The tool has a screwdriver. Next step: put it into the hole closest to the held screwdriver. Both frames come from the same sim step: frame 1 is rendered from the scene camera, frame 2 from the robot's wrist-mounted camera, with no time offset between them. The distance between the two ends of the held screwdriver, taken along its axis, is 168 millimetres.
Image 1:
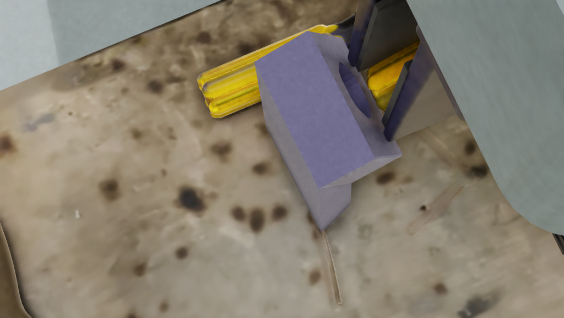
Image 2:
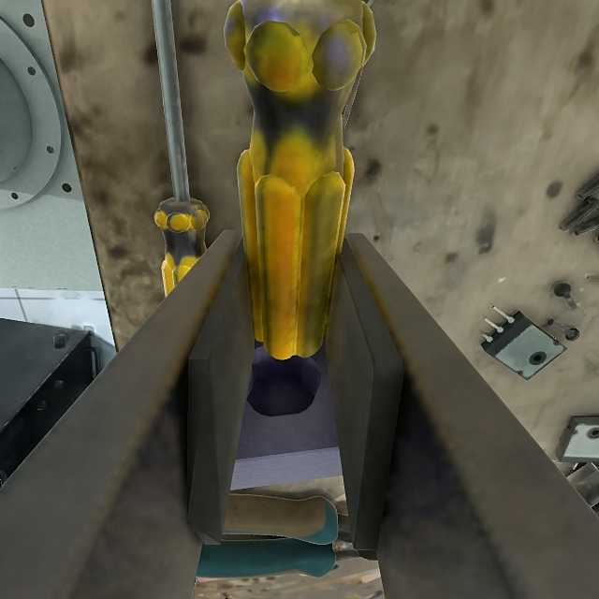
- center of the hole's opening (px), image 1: (354,90)
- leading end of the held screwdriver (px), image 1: (375,96)
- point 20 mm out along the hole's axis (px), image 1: (410,58)
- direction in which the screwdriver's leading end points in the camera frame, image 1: [-0.84, 0.46, 0.29]
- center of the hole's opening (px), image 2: (279,377)
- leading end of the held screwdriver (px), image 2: (290,334)
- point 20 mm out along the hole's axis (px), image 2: (278,327)
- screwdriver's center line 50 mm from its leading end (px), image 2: (296,147)
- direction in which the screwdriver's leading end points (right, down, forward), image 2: [-0.04, 0.64, 0.77]
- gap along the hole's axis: 2.8 mm
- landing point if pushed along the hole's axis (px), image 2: (290,340)
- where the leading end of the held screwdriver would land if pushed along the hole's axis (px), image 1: (368,101)

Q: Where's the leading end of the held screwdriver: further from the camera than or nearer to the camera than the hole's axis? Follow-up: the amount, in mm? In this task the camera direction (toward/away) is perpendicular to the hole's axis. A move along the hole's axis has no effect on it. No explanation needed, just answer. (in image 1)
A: further, 9.5 mm

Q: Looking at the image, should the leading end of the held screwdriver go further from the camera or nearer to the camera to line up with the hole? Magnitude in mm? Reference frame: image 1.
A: nearer, 9.5 mm

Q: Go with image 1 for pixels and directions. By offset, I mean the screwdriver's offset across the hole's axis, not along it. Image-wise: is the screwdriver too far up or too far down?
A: Too far down

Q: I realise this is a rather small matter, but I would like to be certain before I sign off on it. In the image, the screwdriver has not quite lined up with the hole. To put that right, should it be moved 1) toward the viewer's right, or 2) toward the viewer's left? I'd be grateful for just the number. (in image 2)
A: 2
